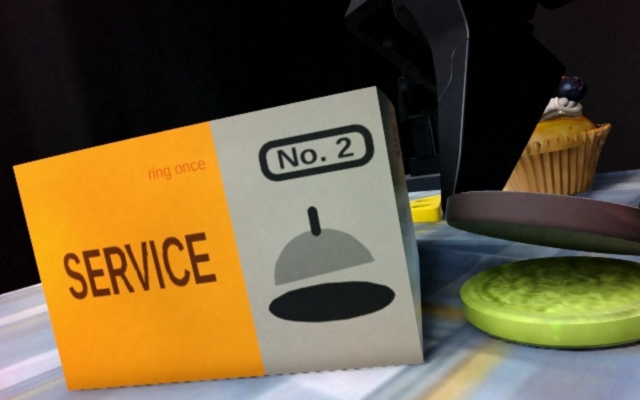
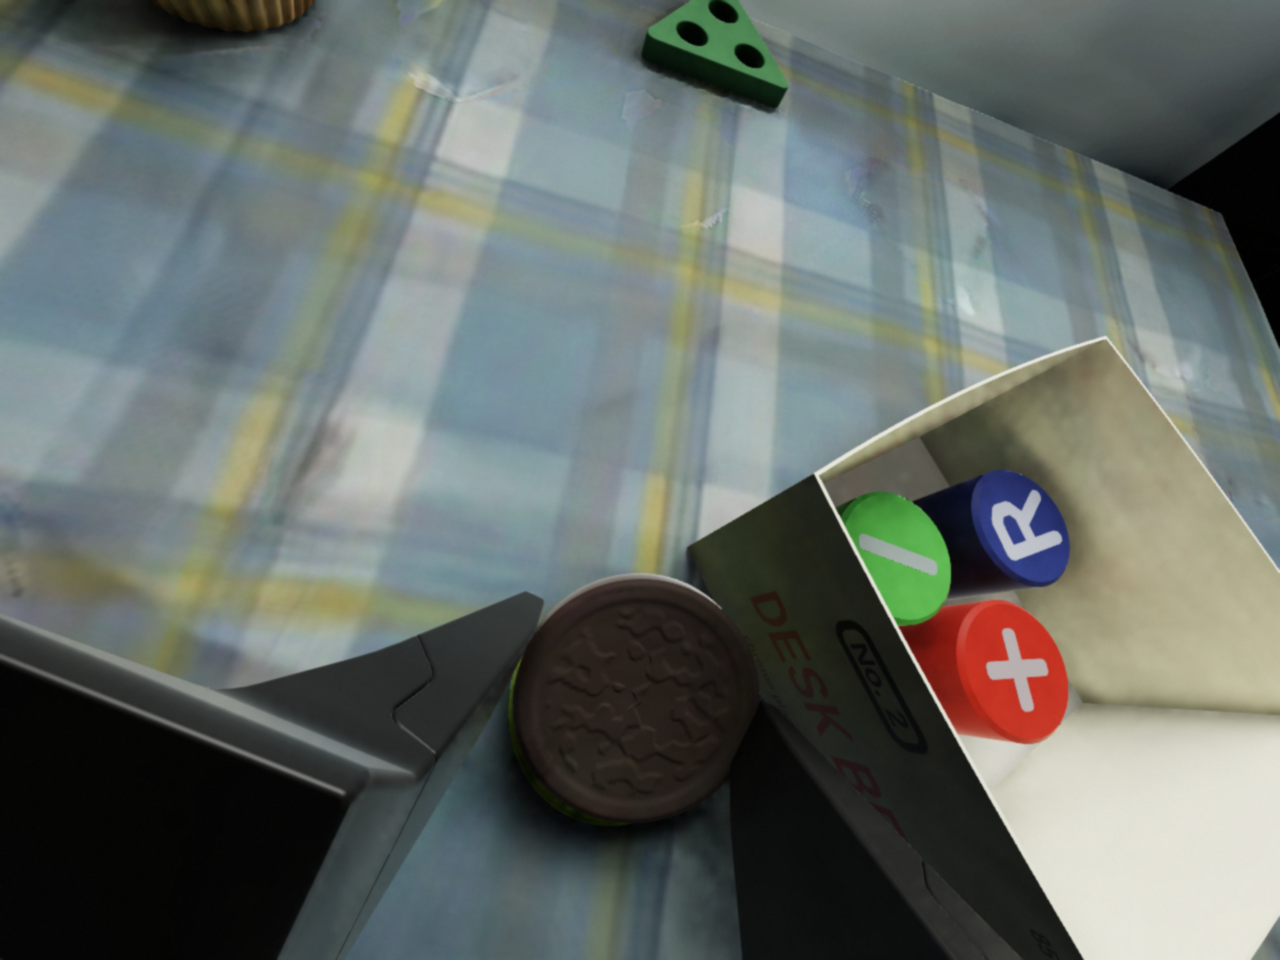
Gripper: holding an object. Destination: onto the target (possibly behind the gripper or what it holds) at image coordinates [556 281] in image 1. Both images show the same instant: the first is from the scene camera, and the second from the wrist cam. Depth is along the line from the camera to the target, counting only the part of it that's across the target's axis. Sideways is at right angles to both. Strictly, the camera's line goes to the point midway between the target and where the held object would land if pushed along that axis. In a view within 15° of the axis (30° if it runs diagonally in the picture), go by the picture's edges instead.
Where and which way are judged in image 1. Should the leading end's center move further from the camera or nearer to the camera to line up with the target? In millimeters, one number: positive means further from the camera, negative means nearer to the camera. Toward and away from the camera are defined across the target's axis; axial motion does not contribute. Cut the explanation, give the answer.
2.7
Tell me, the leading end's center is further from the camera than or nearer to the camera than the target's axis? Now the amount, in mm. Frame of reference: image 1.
2.7 mm nearer
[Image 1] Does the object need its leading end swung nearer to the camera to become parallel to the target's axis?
No
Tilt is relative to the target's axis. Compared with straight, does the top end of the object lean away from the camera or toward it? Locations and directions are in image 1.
away
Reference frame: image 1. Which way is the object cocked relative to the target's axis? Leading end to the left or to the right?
Left
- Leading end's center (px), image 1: [544, 238]
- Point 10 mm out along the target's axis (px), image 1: [550, 240]
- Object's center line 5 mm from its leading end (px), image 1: [547, 216]
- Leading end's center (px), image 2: [636, 688]
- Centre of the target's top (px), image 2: [619, 701]
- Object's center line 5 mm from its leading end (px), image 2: [638, 700]
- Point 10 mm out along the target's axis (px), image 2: [631, 704]
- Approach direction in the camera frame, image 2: [-0.27, 0.32, 0.91]
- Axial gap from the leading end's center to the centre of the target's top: 11.1 mm
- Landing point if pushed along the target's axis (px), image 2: [622, 686]
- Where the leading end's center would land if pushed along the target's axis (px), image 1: [551, 285]
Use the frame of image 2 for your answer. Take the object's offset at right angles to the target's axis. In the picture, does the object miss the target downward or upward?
It misses upward in the picture.
